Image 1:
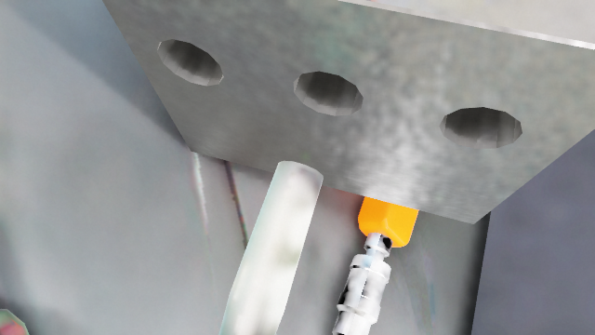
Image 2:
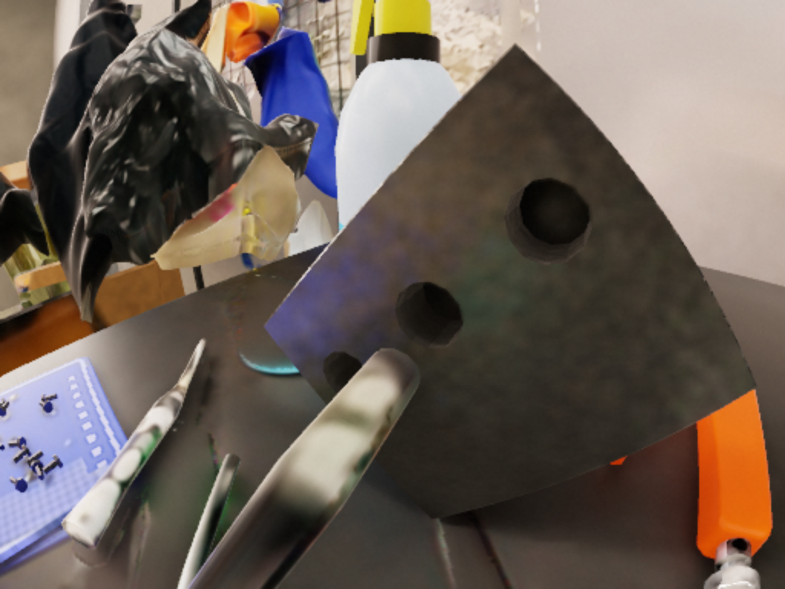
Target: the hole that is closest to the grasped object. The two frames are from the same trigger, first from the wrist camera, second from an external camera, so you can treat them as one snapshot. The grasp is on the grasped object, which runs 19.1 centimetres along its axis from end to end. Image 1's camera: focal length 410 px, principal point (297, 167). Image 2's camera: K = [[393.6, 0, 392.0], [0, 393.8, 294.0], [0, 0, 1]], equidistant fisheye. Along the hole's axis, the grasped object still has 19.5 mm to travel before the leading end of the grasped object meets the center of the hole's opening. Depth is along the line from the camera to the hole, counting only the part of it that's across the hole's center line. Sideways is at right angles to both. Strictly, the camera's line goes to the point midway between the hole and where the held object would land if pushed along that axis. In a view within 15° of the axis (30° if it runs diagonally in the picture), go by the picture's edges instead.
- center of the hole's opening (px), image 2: (427, 316)
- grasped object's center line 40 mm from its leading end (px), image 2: (268, 529)
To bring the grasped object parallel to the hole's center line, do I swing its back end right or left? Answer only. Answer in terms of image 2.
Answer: left
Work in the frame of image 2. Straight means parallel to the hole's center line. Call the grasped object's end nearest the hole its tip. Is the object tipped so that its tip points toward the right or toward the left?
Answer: Its tip points toward the left.
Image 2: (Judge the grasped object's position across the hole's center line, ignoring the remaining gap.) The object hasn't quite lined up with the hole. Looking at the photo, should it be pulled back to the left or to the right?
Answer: It should be pulled back to the left.
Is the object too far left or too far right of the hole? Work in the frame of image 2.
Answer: right
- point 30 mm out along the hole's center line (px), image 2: (360, 383)
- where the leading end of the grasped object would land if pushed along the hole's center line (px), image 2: (433, 329)
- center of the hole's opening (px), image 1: (327, 95)
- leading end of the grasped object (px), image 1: (301, 170)
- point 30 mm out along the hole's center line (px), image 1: (292, 209)
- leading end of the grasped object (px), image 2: (395, 370)
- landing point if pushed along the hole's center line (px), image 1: (322, 101)
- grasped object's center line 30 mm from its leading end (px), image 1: (255, 301)
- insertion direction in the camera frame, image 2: [0.47, -0.35, 0.81]
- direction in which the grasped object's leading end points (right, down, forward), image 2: [0.44, -0.43, 0.79]
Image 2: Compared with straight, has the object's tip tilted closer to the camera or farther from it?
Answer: Closer to the camera.
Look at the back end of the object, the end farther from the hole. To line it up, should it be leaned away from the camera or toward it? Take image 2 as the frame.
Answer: Toward it
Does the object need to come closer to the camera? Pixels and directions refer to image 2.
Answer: Yes.
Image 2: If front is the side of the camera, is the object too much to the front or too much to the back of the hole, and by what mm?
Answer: Too much to the back, 2 mm.
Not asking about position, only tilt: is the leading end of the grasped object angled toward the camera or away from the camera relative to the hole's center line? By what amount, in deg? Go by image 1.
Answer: toward, 4.7°
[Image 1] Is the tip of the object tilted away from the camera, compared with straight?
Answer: No
